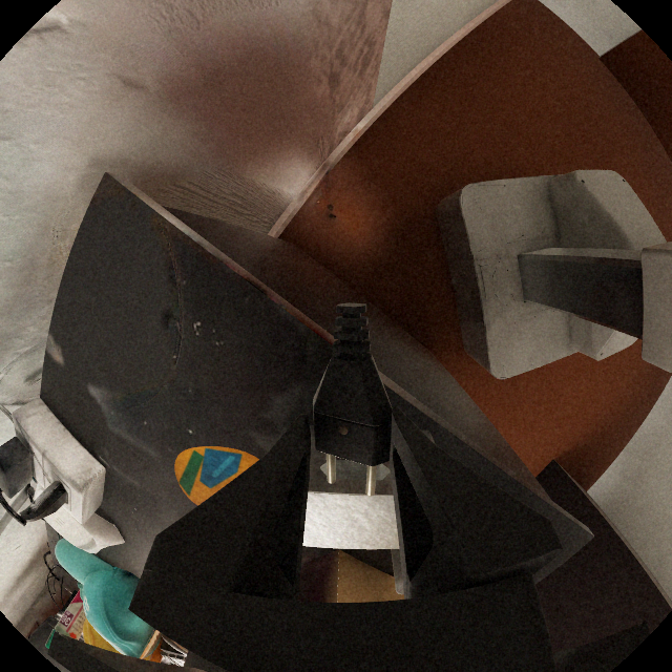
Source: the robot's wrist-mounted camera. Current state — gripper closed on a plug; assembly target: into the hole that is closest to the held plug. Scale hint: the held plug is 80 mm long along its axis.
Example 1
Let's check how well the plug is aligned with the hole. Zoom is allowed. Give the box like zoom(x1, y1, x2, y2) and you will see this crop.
zoom(150, 220, 510, 580)
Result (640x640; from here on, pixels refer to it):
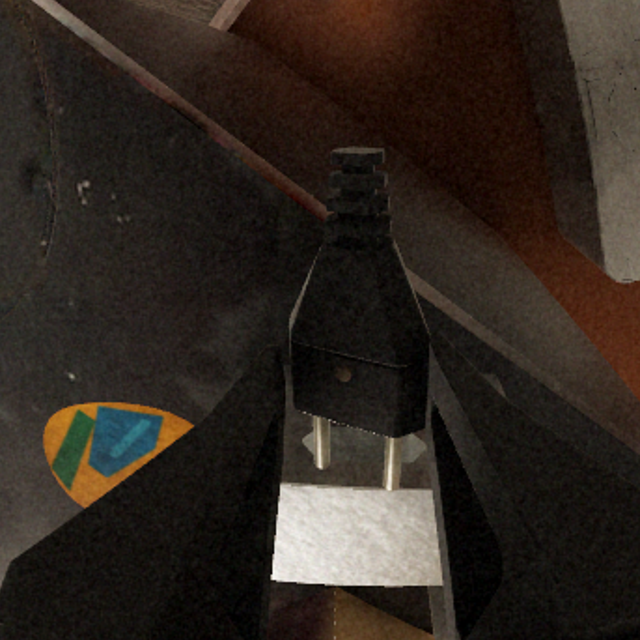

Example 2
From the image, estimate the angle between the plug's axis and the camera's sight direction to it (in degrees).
48

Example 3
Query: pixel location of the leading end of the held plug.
(355, 478)

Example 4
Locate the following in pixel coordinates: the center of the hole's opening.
(364, 444)

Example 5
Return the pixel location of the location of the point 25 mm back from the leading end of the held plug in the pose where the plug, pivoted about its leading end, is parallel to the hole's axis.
(364, 399)

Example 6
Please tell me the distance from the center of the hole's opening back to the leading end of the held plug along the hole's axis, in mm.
3

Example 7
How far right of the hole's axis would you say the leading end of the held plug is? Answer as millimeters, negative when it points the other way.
-1

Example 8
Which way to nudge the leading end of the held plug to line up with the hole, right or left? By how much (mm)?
1 mm right

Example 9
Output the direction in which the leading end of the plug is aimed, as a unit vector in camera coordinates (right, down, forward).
[0.01, 0.97, 0.22]

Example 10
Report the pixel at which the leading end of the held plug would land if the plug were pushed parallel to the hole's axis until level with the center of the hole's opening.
(354, 487)

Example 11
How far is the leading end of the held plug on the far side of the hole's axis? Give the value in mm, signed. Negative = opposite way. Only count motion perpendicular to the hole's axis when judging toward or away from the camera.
-18

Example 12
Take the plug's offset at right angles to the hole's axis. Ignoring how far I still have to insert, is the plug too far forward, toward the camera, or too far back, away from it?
It's too far forward.

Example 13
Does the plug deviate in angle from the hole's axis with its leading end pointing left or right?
right

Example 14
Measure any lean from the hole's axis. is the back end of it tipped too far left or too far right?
left
